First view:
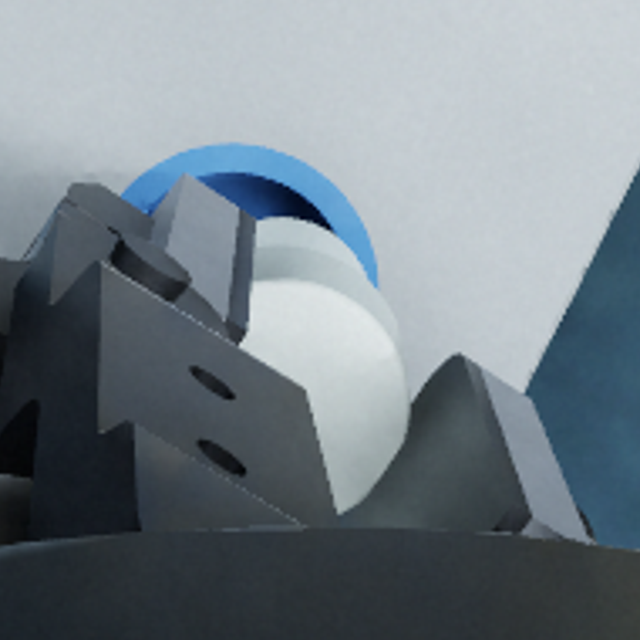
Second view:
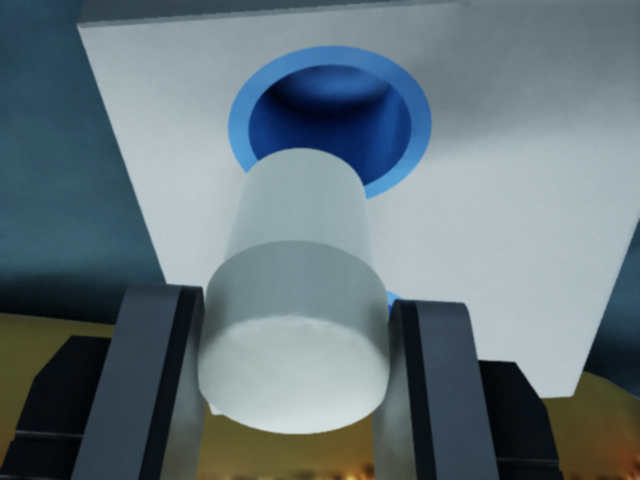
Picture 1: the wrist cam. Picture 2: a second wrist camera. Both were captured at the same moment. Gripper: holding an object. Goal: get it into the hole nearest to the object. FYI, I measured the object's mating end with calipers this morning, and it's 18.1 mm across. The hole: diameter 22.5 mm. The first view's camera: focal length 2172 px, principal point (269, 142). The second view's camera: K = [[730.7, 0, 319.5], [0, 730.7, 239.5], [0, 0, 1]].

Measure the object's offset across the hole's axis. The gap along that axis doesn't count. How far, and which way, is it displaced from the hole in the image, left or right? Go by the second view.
3.9 mm left
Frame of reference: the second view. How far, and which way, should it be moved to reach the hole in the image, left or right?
3.9 mm right
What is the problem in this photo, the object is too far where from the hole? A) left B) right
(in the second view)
A
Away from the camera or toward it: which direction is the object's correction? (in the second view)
Toward the camera.
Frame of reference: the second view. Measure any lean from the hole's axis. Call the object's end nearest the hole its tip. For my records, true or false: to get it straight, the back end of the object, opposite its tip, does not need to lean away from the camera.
False
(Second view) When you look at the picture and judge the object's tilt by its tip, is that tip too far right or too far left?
The tip is too far right.
